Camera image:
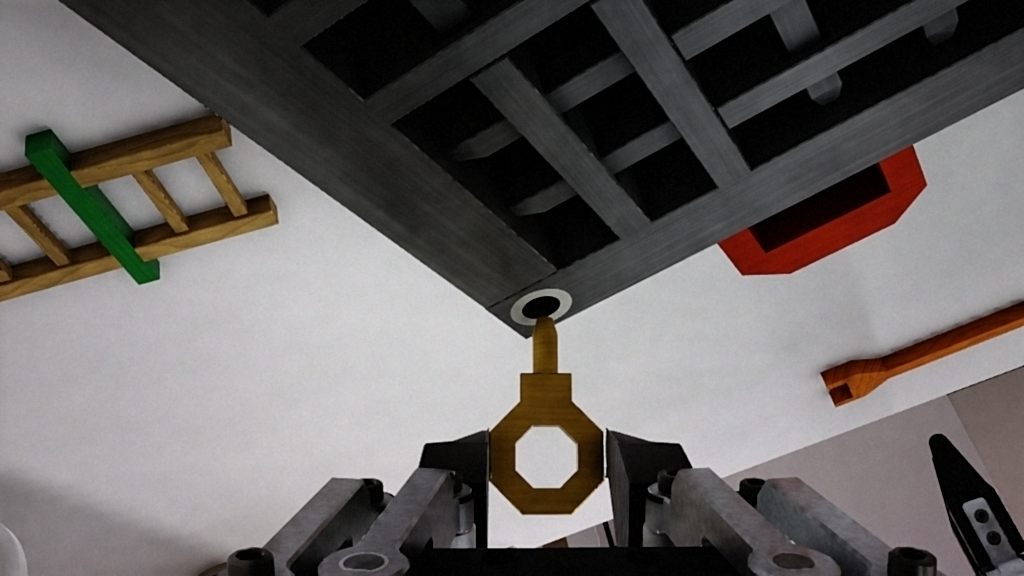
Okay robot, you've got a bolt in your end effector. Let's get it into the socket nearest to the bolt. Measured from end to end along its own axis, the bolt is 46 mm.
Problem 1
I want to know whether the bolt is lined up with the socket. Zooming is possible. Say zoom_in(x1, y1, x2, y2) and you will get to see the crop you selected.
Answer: zoom_in(460, 260, 640, 440)
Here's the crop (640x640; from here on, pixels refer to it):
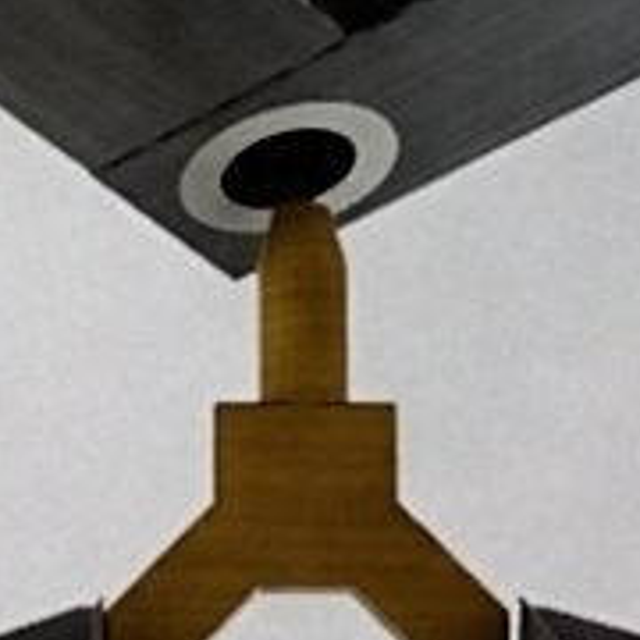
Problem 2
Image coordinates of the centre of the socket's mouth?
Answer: [288, 168]
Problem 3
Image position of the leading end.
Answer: [301, 204]
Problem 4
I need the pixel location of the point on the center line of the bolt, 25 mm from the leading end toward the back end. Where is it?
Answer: [305, 583]
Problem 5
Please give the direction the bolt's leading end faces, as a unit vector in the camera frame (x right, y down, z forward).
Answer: [0.00, -0.97, 0.22]
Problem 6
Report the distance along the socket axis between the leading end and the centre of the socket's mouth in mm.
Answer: 3.0 mm
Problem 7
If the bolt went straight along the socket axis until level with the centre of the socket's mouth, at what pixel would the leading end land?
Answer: [291, 167]
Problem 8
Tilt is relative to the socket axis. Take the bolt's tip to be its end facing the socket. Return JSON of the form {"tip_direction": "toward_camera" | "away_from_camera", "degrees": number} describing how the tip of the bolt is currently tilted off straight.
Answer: {"tip_direction": "toward_camera", "degrees": 19}
